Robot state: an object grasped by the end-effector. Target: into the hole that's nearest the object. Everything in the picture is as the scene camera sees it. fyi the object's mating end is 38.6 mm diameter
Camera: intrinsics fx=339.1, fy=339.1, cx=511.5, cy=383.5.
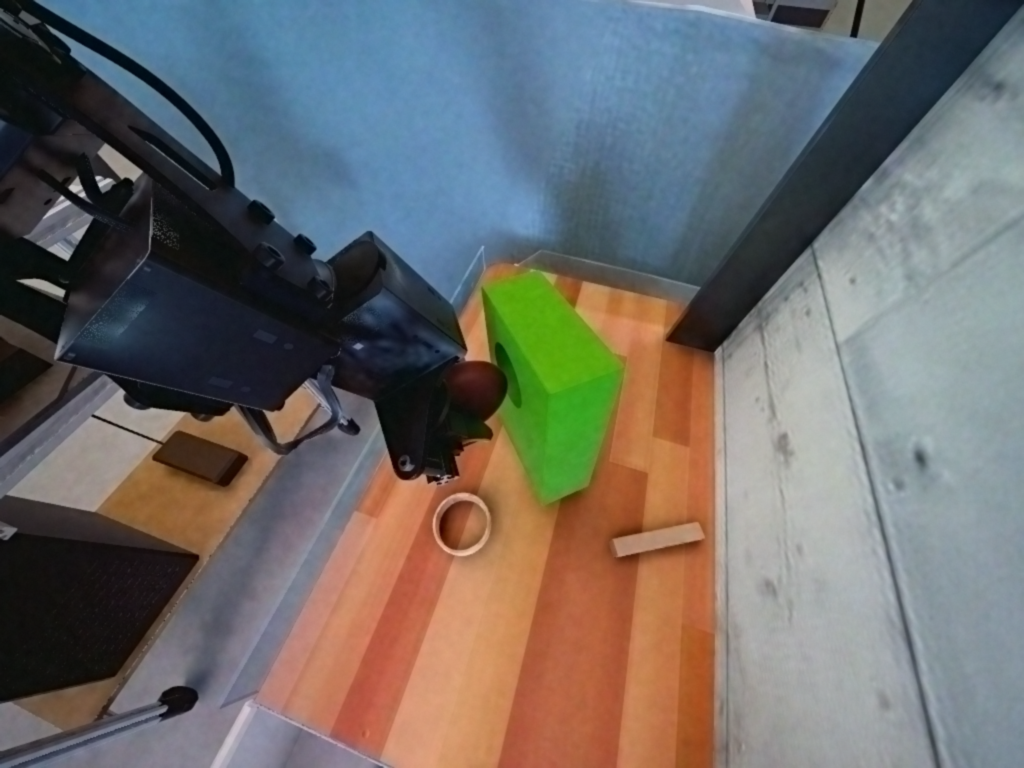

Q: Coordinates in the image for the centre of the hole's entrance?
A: [507, 375]
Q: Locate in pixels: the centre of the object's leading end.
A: [505, 374]
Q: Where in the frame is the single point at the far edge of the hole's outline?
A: [501, 377]
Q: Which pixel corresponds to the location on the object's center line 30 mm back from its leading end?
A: [458, 398]
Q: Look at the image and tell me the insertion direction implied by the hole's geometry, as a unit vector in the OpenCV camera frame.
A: [0.92, -0.32, 0.22]
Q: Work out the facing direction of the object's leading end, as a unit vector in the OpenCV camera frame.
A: [0.89, -0.46, -0.07]
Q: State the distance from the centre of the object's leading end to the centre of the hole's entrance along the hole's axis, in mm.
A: 3.1 mm
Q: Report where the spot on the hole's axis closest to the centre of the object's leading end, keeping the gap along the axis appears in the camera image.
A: [502, 377]
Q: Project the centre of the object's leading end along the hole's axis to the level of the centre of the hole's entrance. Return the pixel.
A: [510, 372]
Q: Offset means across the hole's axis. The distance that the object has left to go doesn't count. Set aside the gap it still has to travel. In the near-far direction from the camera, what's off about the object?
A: It's too near the camera.
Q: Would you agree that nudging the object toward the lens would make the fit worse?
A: Yes
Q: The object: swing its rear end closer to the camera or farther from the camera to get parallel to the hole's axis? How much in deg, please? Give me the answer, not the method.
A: closer, 16°
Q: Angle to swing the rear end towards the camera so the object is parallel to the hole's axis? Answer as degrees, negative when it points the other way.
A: 16
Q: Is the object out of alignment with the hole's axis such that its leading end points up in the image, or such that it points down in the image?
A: up
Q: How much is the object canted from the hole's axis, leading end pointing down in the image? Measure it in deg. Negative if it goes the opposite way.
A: -9
